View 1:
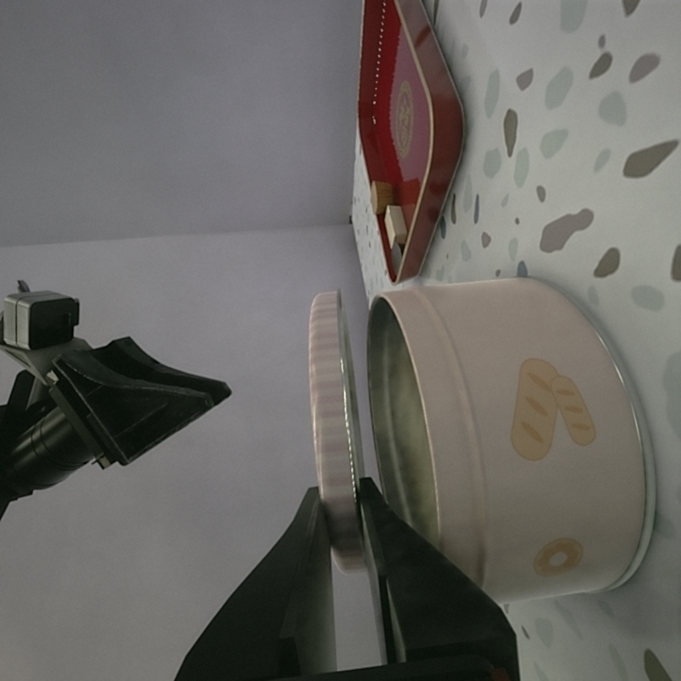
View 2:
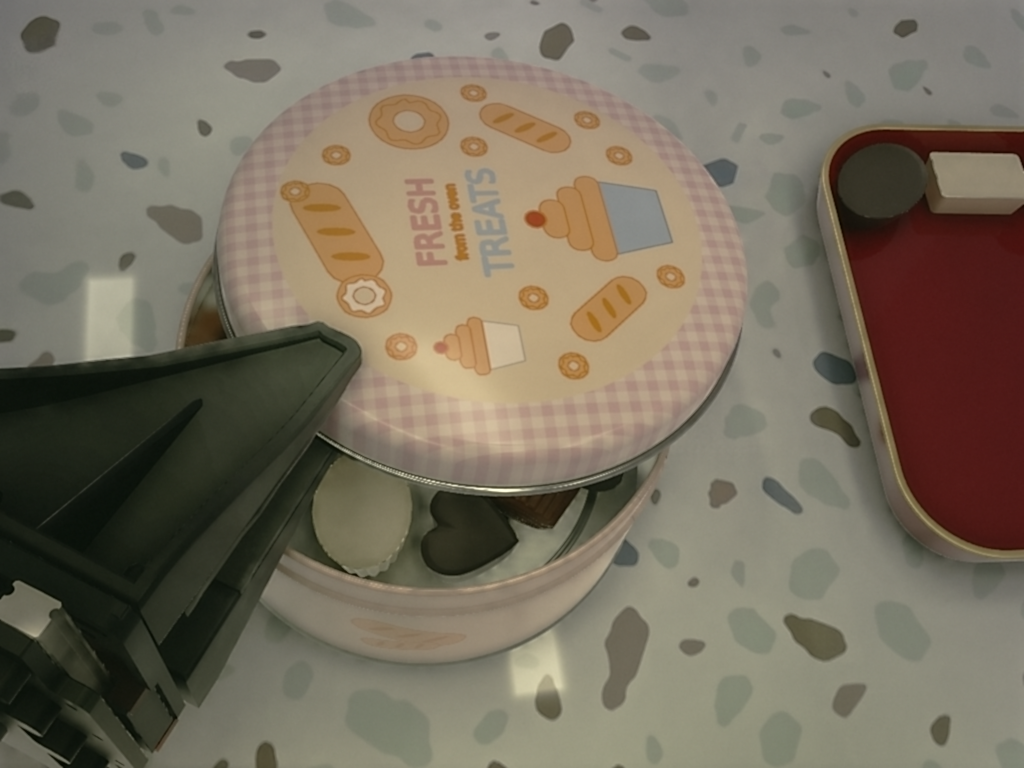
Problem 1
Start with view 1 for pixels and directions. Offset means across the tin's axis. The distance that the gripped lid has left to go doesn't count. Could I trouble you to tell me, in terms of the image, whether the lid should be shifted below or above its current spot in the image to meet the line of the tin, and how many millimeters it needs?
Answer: Below, 9.4 mm

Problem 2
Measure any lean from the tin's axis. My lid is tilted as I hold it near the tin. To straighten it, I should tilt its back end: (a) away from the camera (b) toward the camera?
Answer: b

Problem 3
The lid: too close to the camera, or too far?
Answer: Too far
